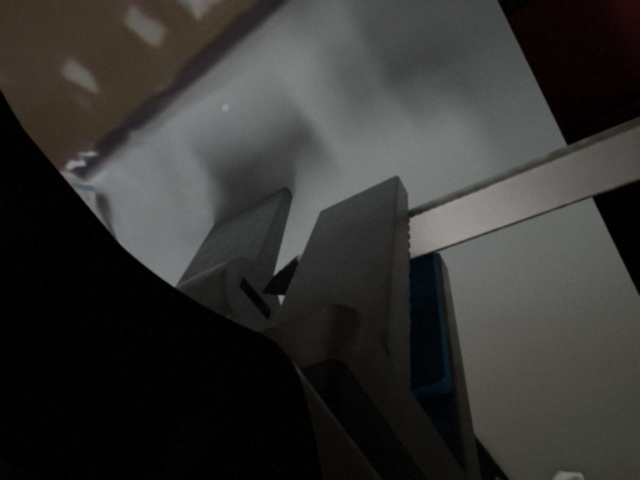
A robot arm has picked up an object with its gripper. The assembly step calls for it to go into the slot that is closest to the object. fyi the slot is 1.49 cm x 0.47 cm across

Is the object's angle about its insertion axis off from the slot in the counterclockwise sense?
No.

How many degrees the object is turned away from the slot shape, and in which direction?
6° clockwise

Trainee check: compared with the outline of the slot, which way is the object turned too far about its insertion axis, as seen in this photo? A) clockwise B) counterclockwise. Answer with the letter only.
A

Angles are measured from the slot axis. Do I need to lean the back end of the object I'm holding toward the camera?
No.

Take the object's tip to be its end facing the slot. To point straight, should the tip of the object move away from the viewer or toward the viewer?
toward

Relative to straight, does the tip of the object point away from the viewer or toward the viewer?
away

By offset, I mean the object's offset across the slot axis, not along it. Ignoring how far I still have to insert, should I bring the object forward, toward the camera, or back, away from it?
I should bring it back.

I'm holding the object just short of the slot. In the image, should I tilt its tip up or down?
Down

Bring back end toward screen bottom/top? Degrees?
Toward screen top, 3°

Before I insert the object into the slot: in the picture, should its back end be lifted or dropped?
Lifted
